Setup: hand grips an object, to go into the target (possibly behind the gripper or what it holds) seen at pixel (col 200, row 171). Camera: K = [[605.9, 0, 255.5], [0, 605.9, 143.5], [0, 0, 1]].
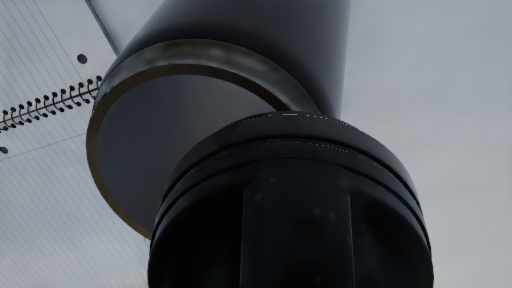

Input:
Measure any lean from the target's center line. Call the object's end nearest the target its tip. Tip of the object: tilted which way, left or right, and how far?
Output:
7° to the left
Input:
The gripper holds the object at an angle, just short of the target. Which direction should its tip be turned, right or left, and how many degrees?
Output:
Right, 7 degrees
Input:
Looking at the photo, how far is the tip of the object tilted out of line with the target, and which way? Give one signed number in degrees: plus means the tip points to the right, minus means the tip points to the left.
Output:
-7°
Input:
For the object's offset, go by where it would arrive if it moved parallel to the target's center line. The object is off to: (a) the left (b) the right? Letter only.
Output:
b
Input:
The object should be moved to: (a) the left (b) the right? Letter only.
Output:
a
